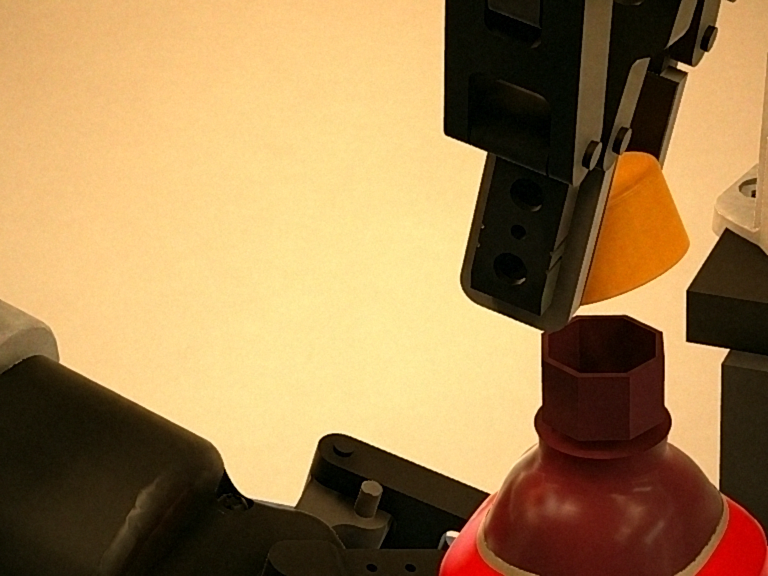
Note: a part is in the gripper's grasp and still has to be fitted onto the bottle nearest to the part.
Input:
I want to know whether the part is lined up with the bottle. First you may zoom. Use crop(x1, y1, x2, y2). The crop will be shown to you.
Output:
crop(470, 170, 760, 460)
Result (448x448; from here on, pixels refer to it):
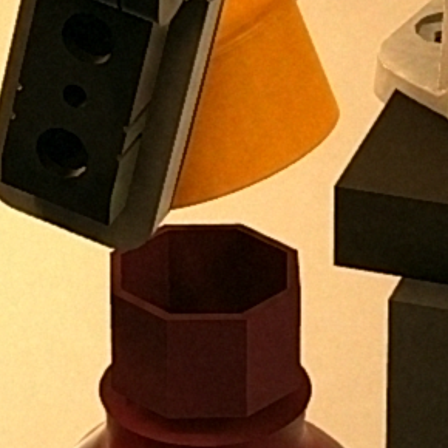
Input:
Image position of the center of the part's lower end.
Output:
(222,155)
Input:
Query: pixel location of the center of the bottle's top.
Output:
(204,270)
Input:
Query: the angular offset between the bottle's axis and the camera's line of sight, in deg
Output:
60
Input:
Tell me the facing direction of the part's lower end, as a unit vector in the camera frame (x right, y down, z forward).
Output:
[0.37, 0.88, 0.30]
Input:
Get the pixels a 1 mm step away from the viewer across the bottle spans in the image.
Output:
4.1
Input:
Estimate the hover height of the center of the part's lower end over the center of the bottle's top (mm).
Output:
16.9
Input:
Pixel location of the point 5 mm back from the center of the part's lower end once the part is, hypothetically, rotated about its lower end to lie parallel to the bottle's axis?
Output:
(222,118)
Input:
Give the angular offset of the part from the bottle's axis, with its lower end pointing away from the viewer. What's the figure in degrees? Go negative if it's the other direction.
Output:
-9
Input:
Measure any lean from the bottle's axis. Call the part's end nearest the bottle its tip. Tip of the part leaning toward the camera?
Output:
Yes
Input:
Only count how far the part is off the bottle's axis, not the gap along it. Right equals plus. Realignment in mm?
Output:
-2.2 mm
